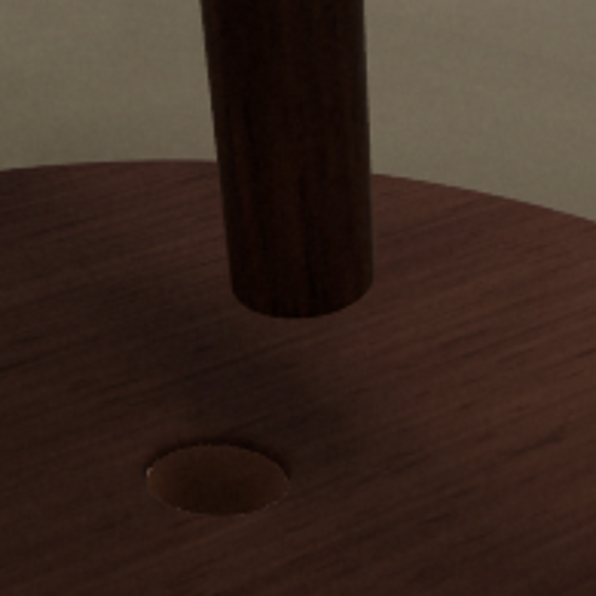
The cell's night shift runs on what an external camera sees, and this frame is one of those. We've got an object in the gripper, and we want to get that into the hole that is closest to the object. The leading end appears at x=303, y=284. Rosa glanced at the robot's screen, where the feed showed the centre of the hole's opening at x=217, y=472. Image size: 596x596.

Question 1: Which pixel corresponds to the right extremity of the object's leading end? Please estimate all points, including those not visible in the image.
x=376, y=279
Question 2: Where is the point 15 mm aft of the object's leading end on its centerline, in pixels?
x=289, y=112
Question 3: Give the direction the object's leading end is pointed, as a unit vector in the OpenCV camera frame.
[0.12, 0.73, 0.67]
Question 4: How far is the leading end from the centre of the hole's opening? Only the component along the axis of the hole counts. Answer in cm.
1.71 cm
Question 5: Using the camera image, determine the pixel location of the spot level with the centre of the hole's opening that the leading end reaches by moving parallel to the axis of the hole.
x=290, y=460
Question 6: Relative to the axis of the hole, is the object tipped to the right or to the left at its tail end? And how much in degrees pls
8° left
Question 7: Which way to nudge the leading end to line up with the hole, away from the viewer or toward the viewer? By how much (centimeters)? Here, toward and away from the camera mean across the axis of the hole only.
0.26 cm toward
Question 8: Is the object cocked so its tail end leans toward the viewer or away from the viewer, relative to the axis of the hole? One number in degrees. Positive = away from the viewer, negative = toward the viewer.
-4
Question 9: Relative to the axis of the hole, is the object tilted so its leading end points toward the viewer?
No
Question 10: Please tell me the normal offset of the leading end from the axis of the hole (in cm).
0.69
